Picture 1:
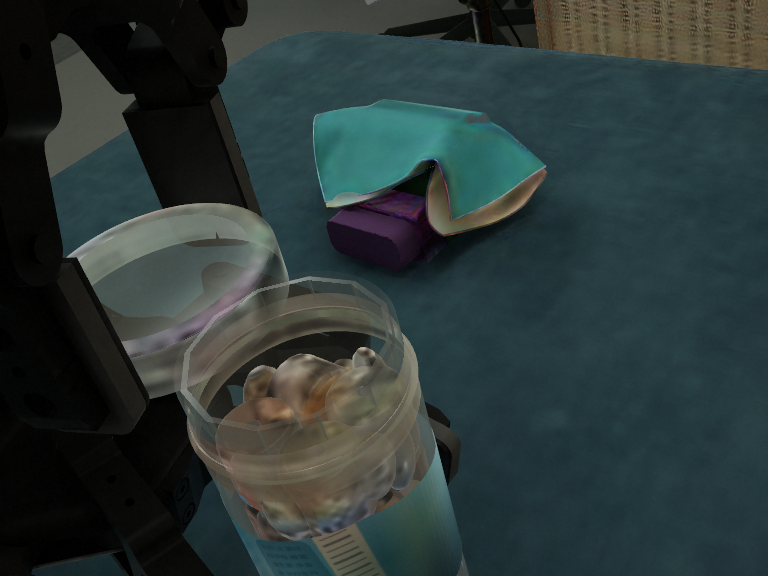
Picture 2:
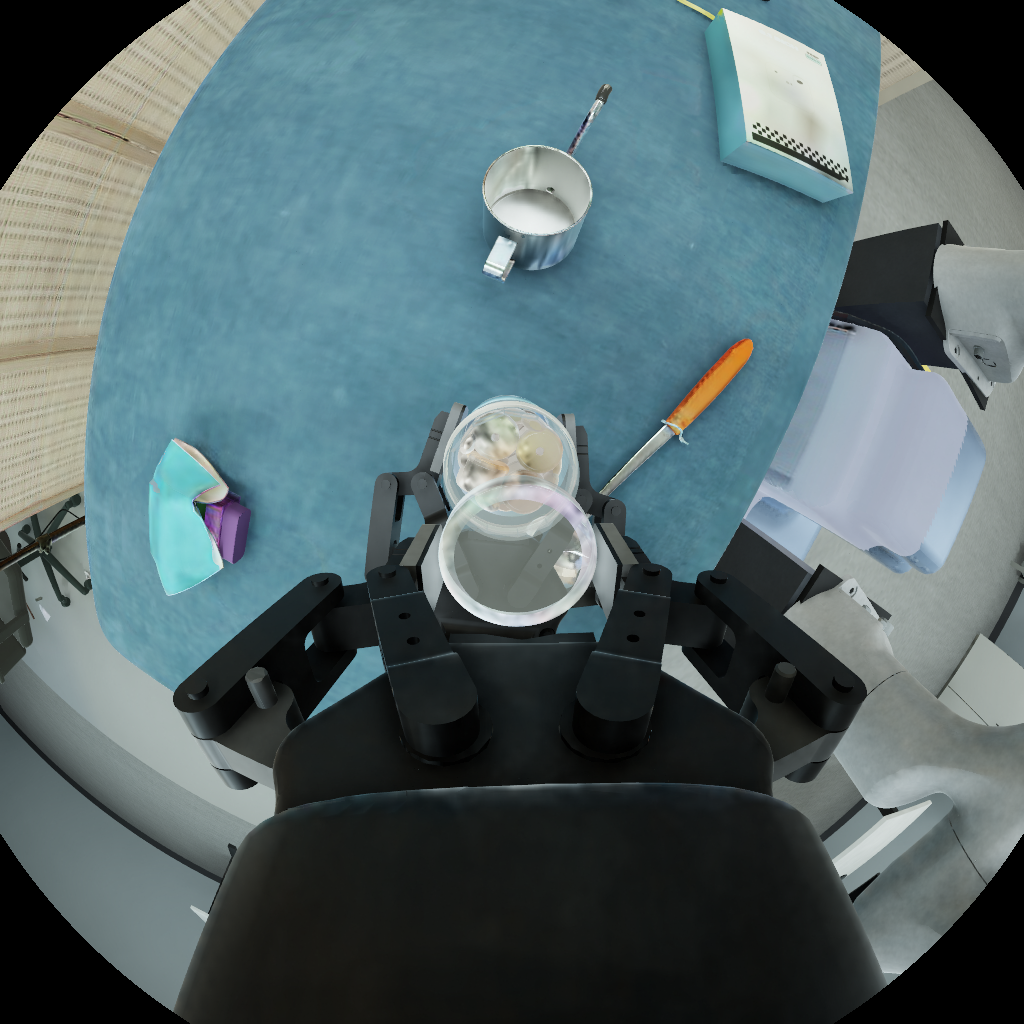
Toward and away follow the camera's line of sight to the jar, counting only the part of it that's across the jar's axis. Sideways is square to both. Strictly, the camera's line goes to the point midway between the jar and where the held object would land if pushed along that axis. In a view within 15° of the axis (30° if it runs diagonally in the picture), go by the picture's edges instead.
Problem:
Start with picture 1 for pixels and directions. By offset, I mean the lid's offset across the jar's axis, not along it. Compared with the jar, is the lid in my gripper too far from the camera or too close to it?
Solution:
It's too far from the camera.
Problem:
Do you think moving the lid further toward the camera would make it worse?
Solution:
No
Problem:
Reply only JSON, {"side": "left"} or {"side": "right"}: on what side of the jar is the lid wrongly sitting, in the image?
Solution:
{"side": "left"}
